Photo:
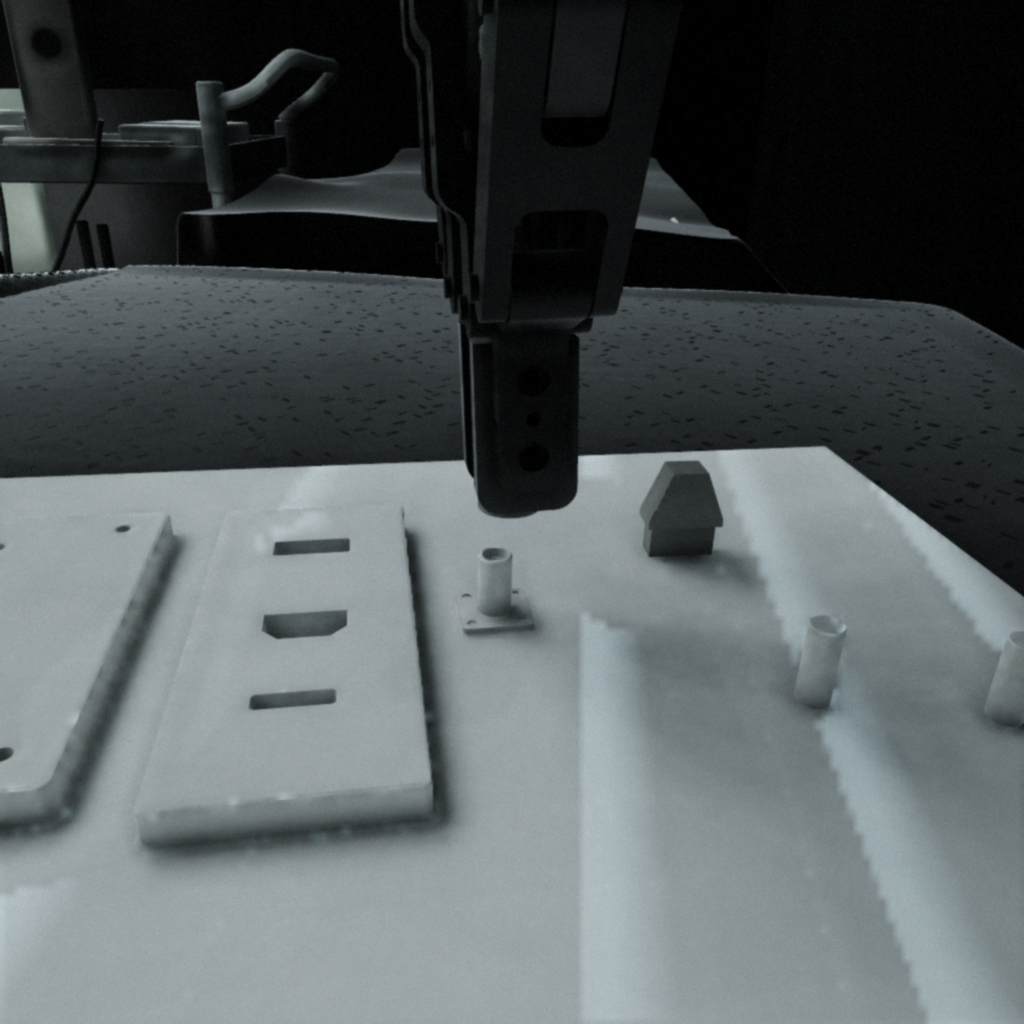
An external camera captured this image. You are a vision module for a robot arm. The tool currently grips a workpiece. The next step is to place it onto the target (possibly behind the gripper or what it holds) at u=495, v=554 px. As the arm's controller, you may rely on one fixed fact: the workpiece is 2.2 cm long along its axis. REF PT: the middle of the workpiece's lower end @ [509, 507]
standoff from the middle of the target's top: 12.6 mm

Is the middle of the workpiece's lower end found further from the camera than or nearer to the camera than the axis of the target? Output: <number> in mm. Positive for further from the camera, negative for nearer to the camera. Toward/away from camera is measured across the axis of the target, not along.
-0.1
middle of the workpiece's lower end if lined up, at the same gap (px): [495, 506]
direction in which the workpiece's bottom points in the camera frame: [-0.01, 0.93, 0.37]
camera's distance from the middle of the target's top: 20.9 cm
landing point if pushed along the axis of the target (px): [508, 554]

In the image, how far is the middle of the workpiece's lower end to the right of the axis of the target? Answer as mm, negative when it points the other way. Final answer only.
+3.1

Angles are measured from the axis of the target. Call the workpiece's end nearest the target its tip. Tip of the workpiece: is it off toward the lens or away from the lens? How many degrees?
Toward the lens, 4°

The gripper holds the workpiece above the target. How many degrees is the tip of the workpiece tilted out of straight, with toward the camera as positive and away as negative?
+4°
